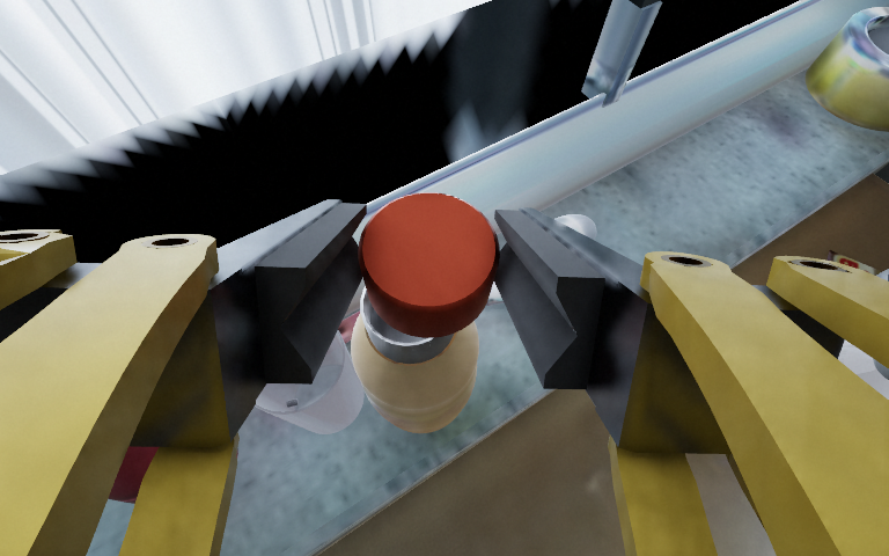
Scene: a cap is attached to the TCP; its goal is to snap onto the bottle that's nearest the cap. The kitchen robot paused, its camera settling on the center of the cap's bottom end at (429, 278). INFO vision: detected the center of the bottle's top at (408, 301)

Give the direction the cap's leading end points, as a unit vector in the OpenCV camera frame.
[-0.03, 0.46, 0.88]
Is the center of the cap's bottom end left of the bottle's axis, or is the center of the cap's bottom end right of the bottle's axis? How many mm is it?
Right, 8 mm
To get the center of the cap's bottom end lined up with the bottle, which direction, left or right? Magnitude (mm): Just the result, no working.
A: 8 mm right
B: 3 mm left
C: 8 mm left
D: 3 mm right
C
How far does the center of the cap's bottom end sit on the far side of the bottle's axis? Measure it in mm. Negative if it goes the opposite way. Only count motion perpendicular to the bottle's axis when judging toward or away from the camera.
-3
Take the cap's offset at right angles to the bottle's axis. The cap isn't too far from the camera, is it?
No, it isn't.
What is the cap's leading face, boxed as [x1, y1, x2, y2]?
[366, 227, 490, 337]
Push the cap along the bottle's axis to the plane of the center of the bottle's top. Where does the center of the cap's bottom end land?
(430, 307)
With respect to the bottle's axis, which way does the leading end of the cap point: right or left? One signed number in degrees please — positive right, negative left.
-1.1
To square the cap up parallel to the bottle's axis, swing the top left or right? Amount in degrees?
Left, 1.1°
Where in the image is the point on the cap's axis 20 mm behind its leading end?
(429, 245)
